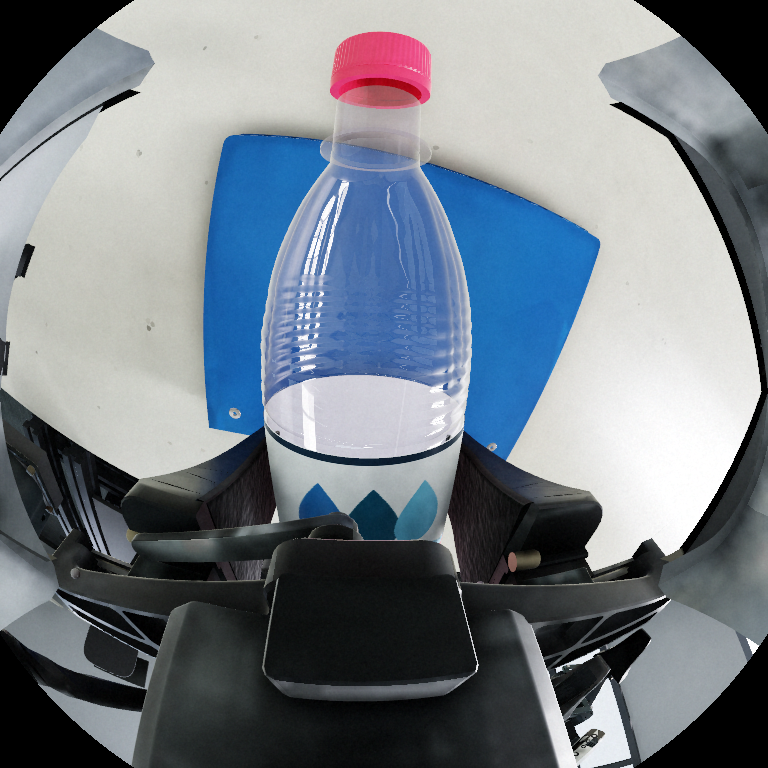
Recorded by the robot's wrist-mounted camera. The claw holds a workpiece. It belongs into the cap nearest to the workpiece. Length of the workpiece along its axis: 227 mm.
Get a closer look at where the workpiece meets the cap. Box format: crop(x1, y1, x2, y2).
crop(160, 0, 570, 410)
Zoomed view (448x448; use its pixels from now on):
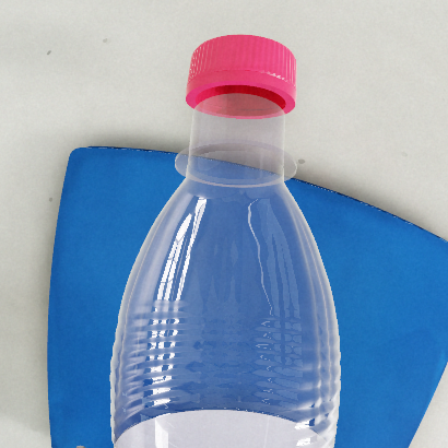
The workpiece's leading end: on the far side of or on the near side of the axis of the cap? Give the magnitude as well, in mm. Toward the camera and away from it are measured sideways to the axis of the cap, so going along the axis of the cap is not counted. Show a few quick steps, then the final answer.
Leading end at [239, 116], cap at [240, 102]
Gap along the axis ≈ 7.0 mm
Pushed straight in, it lands at [240, 96]
Its miss has a component of 6.0 px to the near side
Scale that way ≈ 1.24 px/mm
Offset = 6.0 / 1.24 = 4.8 mm
Answer: Near side, 4.8 mm
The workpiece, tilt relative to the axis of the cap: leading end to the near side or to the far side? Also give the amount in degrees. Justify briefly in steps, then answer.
If it were straight, the workpiece would be seen about 69° from end-on
It's seen about 59° from end-on
Its tail end leans 69 - 59 = 10° to the near side, so its leading end points to the far side
Answer: Far side, 10°
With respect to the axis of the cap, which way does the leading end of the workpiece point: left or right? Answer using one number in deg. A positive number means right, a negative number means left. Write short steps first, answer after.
Leading end at [239, 116]
50 mm back along its center line: [229, 283]
If it were straight, that would be at [228, 282]
The difference has a component of 0.8 px right
At about 3.67 px/mm, that's 0.8 / 3.67 = 0.2 mm
Its tail end leans asin(0.2 / 50) = 0° that way
Answer: 0
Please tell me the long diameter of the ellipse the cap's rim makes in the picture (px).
91 px
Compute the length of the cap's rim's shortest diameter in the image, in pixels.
31 px
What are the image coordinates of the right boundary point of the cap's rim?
[285, 106]
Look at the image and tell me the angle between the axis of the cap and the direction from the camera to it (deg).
67°
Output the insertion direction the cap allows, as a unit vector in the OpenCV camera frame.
[0.06, -0.87, -0.49]
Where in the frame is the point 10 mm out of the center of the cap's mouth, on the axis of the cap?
[238, 130]
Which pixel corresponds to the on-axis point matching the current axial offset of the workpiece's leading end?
[238, 121]
